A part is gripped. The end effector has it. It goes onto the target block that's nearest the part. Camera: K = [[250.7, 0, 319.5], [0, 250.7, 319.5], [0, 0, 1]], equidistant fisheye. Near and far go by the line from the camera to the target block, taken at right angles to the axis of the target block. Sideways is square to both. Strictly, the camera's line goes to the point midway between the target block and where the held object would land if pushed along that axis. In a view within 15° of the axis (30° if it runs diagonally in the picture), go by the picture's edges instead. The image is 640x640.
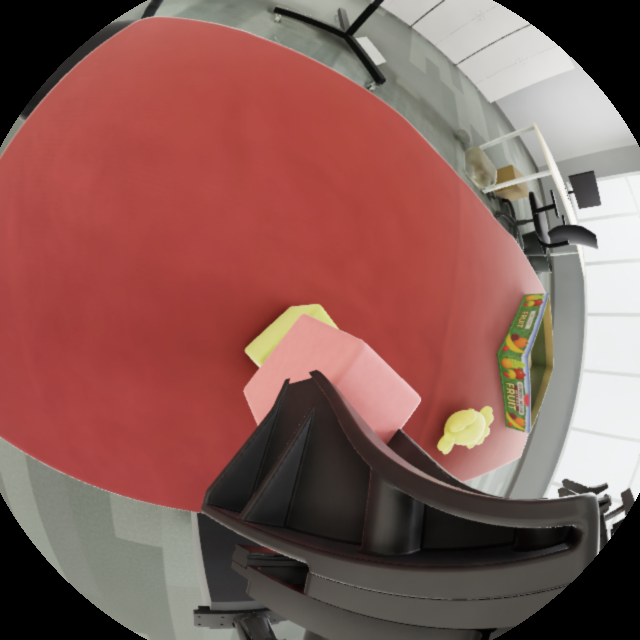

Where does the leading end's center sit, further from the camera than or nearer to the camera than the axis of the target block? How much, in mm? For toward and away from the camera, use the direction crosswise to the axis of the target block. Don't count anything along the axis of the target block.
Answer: Nearer, 10 mm
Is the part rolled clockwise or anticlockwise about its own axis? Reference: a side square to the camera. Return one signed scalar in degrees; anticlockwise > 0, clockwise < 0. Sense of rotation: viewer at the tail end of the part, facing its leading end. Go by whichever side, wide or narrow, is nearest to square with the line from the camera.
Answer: 9
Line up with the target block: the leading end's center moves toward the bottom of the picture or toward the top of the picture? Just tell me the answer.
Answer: Up
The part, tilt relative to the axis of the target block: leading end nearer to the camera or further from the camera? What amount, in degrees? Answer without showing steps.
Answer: Nearer, 6 degrees
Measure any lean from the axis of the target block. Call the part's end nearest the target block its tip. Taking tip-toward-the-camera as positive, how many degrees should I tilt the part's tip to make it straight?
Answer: -6 degrees
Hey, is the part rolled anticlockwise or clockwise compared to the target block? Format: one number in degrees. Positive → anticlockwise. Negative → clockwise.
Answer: 12
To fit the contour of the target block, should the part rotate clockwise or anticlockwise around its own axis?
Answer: Clockwise
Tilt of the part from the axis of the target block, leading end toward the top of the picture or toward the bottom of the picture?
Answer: Up
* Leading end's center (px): (306, 375)
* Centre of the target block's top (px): (317, 362)
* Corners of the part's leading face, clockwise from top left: (301, 311), (360, 362), (310, 426), (241, 389)
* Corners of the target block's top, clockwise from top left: (259, 361), (320, 303), (364, 362), (314, 417)
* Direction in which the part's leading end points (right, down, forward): [-0.45, -0.21, 0.87]
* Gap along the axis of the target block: 12 mm
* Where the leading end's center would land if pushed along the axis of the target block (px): (299, 372)
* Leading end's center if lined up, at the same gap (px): (325, 365)
